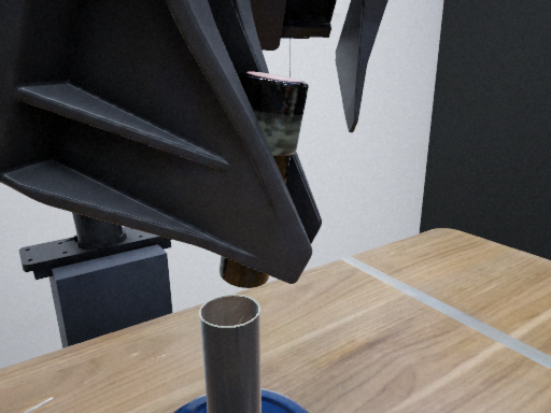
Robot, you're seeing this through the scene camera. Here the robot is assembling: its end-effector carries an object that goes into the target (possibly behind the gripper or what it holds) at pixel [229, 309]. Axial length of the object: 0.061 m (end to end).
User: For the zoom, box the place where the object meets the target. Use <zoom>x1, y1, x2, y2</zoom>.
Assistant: <zoom>70, 100, 380, 410</zoom>
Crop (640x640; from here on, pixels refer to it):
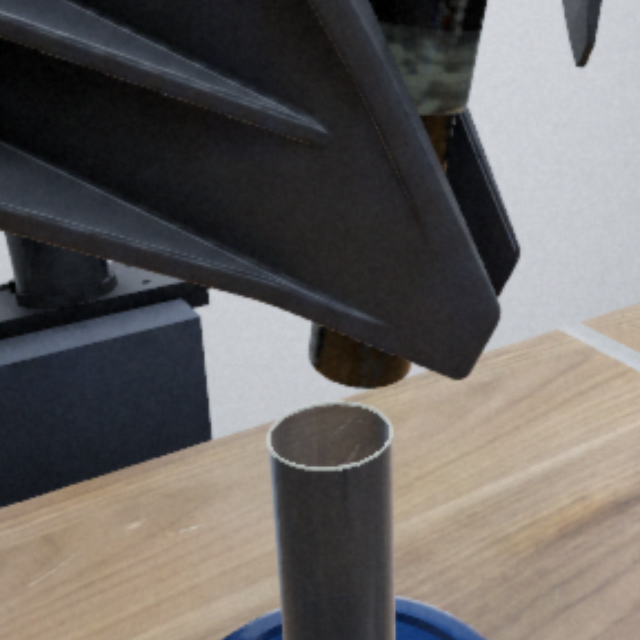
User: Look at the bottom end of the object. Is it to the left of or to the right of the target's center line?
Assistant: right
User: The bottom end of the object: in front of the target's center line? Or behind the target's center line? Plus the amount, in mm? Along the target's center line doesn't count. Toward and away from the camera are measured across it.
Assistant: behind, 4.4 mm
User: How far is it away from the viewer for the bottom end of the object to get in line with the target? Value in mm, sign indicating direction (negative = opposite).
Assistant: -4.4
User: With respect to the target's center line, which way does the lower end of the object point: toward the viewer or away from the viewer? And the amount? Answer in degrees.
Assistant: away, 6°
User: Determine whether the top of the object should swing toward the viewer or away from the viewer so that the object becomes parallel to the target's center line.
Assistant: away
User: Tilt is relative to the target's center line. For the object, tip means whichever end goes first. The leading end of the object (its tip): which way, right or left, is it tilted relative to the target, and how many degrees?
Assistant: Left, 9°
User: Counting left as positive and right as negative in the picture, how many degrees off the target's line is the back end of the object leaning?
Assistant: -9°
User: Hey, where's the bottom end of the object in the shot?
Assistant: (359,360)
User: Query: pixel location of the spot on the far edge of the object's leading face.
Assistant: (358,333)
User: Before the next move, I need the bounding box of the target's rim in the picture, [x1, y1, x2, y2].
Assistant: [270, 402, 389, 466]
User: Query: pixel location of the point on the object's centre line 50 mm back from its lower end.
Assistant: (408,35)
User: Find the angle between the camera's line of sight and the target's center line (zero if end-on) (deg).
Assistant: 59°
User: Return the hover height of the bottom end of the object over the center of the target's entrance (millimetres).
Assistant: 9.5 mm
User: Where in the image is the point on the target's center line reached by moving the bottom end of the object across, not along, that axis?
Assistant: (327,375)
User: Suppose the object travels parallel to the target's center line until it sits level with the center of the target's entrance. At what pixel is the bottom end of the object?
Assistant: (361,415)
